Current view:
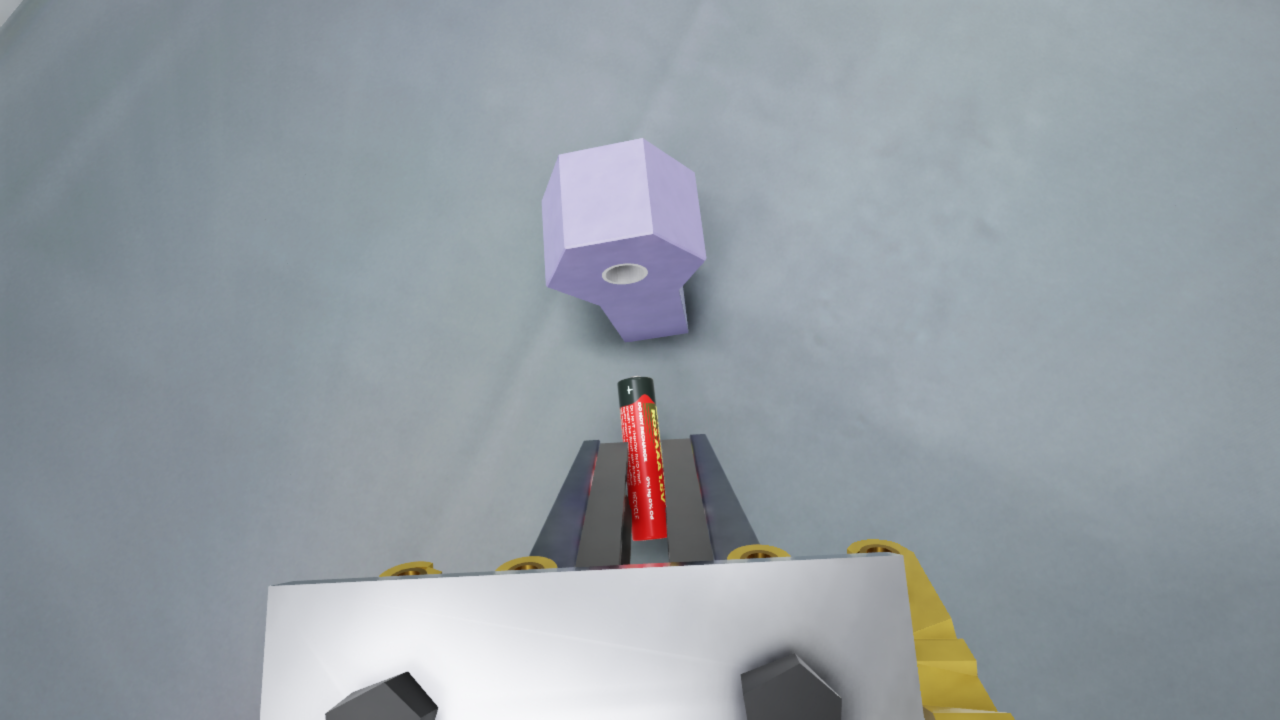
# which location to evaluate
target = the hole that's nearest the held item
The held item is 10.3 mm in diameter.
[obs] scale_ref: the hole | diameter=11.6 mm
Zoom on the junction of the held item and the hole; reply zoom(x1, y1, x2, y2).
zoom(490, 210, 830, 550)
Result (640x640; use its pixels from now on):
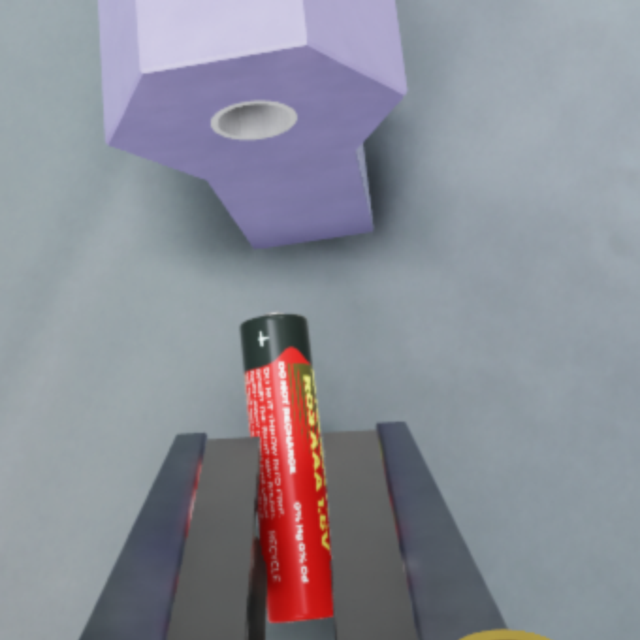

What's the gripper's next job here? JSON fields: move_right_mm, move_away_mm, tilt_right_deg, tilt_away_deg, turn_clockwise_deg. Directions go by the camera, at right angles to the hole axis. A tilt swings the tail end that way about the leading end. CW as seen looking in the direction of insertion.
{"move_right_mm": -0.1, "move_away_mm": 0.4, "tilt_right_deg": -1, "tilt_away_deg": -5, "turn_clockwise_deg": 0}

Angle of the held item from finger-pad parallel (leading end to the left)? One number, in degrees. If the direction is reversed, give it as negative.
3
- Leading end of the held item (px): (272, 314)
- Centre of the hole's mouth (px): (253, 120)
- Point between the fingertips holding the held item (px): (295, 506)
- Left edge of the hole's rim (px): (217, 124)
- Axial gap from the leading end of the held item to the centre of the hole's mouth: 32.2 mm
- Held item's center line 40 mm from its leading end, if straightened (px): (297, 588)
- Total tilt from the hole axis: 5°
